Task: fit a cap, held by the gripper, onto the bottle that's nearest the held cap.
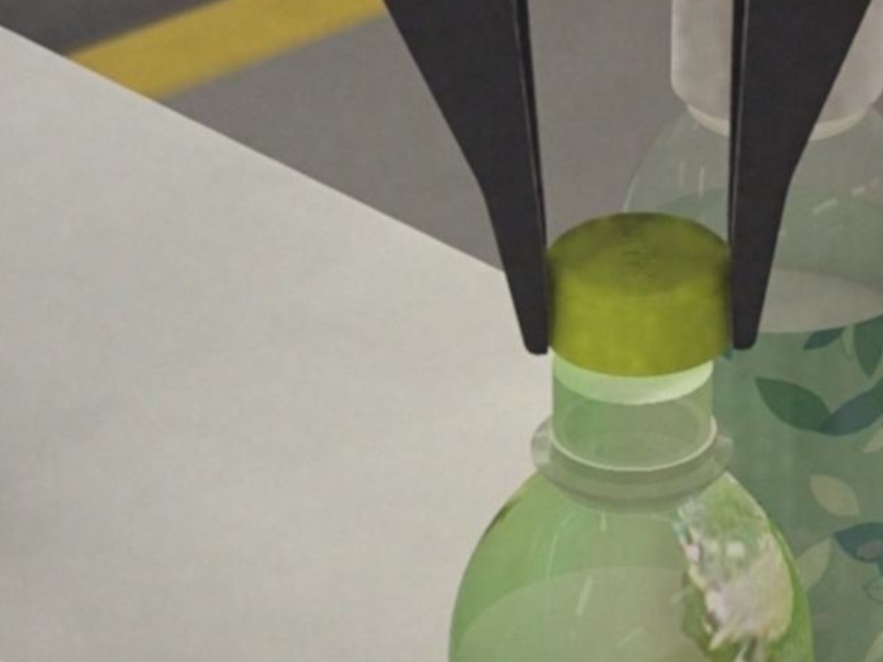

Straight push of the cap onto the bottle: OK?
Not yet. Move the cap 1.2 mm left and 1.7 mm away from the camera. Then push it straight on.
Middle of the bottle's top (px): x=632, y=363
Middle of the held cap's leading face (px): x=639, y=329
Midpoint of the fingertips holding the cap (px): x=640, y=340
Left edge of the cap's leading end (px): x=543, y=330
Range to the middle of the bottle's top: 62.2 cm
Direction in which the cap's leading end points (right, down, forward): [0.03, 0.87, 0.49]
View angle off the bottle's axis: 60°
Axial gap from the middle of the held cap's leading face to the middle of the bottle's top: 7.2 mm
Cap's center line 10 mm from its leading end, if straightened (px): x=639, y=273
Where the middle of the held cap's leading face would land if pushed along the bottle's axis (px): x=639, y=368
